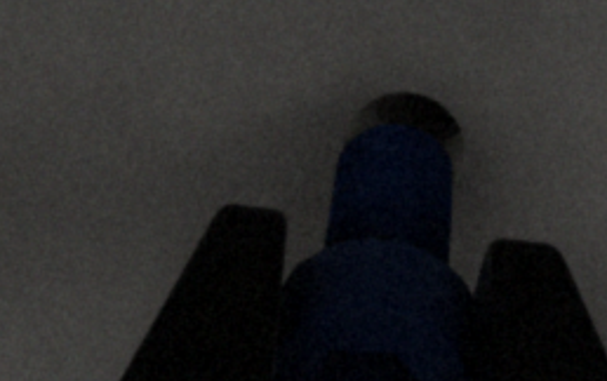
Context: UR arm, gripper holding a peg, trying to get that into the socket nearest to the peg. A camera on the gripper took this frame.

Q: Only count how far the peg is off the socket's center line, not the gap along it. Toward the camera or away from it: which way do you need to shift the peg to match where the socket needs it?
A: Away
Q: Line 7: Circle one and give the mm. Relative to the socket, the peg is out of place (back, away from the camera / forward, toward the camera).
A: Forward, toward the camera, 1.8 mm
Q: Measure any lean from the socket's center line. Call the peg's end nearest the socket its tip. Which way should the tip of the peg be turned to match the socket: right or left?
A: Right
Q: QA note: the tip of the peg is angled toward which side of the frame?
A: Left
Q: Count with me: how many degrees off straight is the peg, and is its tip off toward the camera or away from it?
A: 5 degrees, toward the camera.
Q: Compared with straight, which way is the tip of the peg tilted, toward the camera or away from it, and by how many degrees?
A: Toward the camera, 5°
